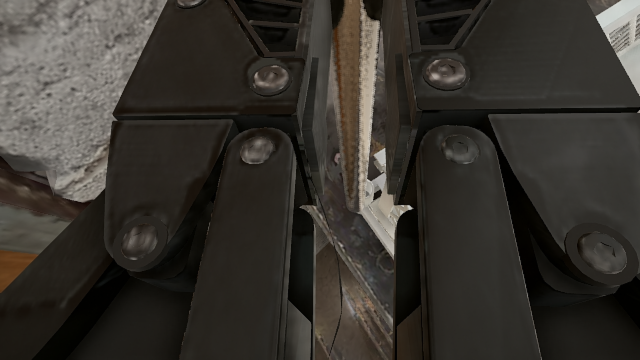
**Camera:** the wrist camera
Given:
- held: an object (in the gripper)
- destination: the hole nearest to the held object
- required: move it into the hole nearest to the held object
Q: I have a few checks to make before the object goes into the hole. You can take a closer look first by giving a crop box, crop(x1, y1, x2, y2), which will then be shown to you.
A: crop(300, 170, 400, 270)
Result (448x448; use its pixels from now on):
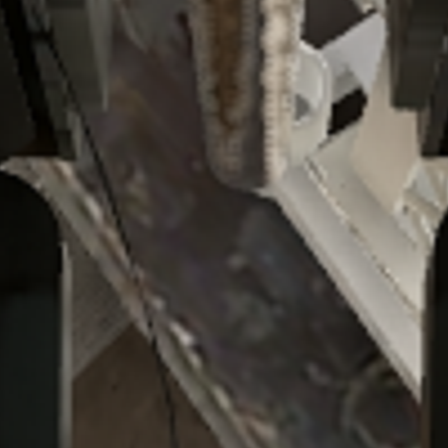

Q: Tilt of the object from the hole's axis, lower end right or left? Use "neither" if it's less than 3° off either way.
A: neither

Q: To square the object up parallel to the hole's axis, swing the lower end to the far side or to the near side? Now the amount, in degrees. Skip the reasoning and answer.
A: Near side, 1.4°

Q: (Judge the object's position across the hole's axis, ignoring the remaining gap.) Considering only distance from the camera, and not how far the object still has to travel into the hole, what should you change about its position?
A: Move it farther from the camera

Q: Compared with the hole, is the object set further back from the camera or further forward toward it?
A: Further forward
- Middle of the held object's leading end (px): [248, 150]
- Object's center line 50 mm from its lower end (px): [247, 68]
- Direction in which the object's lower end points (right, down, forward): [0.11, 0.32, 0.94]
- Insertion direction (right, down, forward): [0.11, 0.34, 0.93]
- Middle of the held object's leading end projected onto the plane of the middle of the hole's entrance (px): [248, 168]
